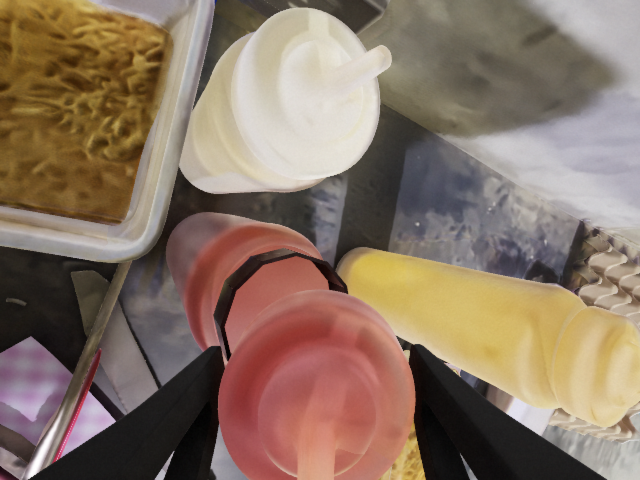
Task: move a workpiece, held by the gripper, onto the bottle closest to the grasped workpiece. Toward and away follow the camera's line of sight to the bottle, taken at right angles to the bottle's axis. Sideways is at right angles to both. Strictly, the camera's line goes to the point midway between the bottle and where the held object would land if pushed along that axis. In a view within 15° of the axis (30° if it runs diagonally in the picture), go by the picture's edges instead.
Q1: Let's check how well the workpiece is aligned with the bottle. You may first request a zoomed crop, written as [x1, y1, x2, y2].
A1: [190, 90, 580, 480]
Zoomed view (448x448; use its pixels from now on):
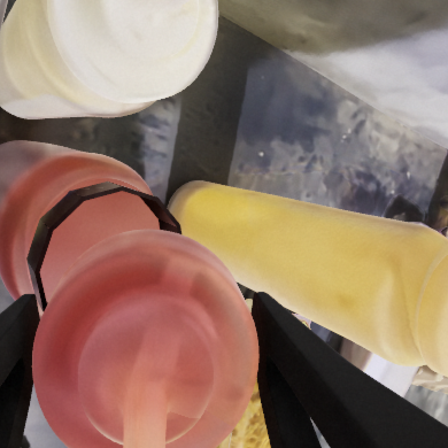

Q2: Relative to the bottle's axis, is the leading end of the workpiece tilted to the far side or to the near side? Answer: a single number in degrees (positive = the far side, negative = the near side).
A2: 19

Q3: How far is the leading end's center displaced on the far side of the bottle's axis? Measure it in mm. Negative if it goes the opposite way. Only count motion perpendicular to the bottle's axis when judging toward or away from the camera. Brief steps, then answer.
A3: Leading end at [145, 331], bottle at [117, 265]
Gap along the axis ≈ 21.4 mm
Pushed straight on, it lands at [116, 300]
Its miss has a component of 22.4 px to the far side
Scale that way ≈ 2.78 px/mm
Offset = 22.4 / 2.78 = 8.1 mm
=> 8.1
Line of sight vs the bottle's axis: 29°
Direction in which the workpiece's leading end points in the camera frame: [0.00, -0.10, 0.99]
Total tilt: 26°
